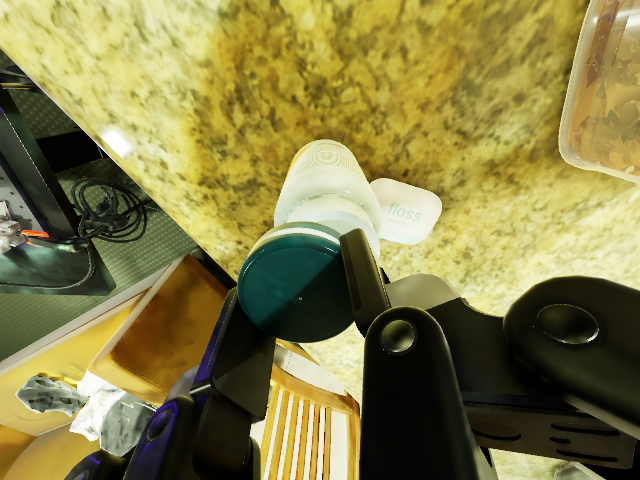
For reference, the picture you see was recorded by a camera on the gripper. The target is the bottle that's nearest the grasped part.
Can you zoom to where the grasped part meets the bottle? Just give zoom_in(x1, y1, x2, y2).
zoom_in(170, 180, 440, 450)
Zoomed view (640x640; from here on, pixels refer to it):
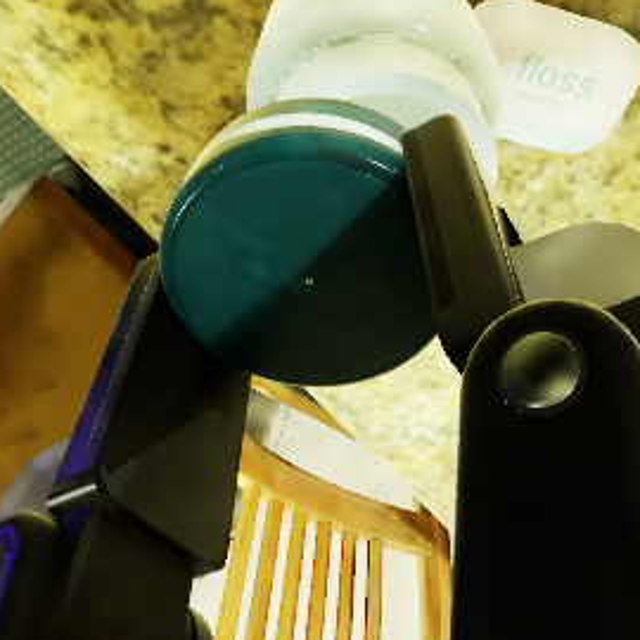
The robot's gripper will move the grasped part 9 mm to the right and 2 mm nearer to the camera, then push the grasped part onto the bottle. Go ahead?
Not yet. Tilt the grasped part's back end 7° further from the camera, pivoting on its leading end. Then make that move, and push it straight on.
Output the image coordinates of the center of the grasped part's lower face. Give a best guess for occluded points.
(318, 220)
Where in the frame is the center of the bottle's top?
(379, 179)
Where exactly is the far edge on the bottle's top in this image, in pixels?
(375, 266)
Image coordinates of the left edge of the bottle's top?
(260, 178)
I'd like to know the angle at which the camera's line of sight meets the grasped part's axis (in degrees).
33
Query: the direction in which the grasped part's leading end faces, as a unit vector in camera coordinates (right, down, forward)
[0.03, -0.42, 0.91]
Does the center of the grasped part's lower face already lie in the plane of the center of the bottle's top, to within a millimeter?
No
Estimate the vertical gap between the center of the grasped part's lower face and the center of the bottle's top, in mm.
8
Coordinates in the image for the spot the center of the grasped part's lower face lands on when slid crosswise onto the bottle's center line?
(381, 210)
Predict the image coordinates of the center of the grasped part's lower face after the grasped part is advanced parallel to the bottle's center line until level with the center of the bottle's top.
(321, 189)
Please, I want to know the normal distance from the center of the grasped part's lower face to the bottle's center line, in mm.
10
